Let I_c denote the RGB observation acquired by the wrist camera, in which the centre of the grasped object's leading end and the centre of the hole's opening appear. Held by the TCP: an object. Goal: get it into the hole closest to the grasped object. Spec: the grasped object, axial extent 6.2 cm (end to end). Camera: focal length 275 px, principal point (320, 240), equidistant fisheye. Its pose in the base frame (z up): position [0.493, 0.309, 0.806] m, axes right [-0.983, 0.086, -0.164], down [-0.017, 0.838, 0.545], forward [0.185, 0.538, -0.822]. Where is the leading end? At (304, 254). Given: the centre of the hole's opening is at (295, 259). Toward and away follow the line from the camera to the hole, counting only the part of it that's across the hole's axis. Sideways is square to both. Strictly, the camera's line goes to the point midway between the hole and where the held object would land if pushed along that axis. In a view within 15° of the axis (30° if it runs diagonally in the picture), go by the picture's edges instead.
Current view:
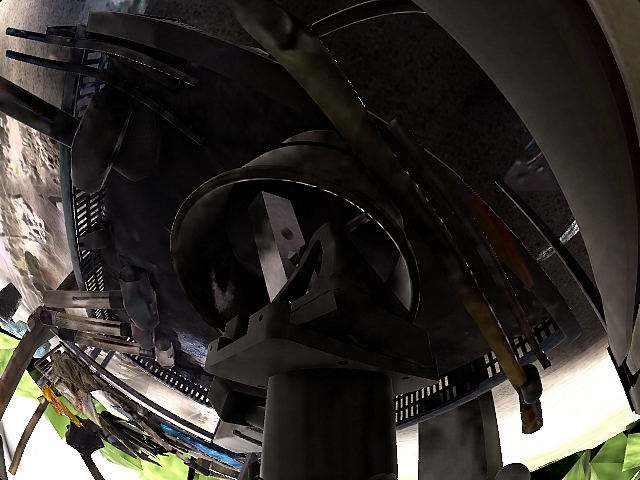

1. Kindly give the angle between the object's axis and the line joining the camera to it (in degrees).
43.5 degrees

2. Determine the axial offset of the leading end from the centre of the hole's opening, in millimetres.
4.7 mm

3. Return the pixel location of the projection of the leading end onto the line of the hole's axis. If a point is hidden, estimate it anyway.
(299, 255)

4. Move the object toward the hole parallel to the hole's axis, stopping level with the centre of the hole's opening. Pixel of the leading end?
(300, 257)

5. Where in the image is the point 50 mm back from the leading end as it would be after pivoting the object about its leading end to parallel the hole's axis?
(353, 211)

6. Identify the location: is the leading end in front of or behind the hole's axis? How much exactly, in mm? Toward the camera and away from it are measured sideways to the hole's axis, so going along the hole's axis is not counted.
Behind, 6.3 mm

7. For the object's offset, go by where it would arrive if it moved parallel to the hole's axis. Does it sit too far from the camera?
Yes.

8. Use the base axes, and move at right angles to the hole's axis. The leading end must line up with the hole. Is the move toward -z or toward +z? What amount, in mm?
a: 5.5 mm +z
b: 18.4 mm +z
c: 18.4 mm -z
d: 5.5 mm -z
a

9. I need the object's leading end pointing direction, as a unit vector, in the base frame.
[0.73, 0.64, -0.24]

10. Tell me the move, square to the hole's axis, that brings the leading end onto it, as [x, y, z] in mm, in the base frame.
[2.5, -2.6, 5.5]

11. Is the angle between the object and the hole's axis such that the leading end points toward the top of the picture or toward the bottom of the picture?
Up

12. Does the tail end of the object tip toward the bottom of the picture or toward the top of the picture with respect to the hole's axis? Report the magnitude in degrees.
Down, 6.6 degrees

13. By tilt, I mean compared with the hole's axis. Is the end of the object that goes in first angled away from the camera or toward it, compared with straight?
away

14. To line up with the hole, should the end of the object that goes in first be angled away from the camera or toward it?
toward
